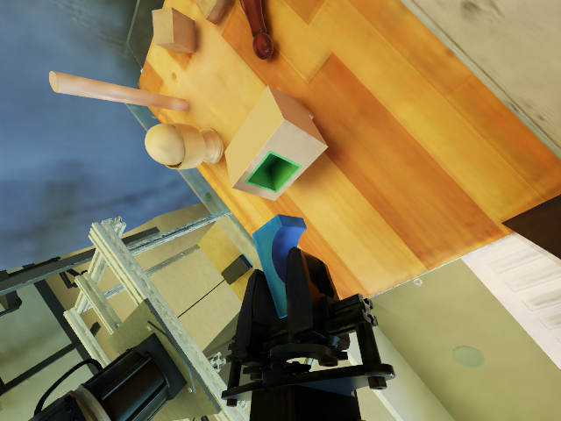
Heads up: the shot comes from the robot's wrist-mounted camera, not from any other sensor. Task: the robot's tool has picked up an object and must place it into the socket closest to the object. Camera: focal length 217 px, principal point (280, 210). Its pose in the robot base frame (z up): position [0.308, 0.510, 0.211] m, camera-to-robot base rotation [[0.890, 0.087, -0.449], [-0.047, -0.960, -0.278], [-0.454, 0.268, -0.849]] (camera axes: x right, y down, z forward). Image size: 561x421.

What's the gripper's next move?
Swing the object's tail end 3° to the left and 9° nearer to the camera, pivoting on its leading end. Roll it 4° anticlockwise, as seen from its tail end. Move the object 9 mm to the right and 15 mm nearer to the camera. Then guide it straight in.
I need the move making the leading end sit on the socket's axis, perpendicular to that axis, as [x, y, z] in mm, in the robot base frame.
[10.3, 13.9, 5.0]
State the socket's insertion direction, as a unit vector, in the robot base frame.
[-0.55, 0.61, -0.57]
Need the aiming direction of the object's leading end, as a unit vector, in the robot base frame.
[-0.55, 0.71, -0.44]
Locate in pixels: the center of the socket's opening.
(273, 174)
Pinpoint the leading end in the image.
(277, 225)
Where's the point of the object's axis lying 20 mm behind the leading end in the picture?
(286, 249)
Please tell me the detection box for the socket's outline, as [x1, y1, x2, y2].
[247, 153, 299, 191]
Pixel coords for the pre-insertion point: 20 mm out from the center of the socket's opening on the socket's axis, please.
(280, 192)
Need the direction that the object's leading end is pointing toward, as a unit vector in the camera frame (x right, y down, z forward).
[-0.33, -0.84, 0.43]
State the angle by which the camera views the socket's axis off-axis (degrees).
46°
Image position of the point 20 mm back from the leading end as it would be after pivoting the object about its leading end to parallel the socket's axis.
(284, 248)
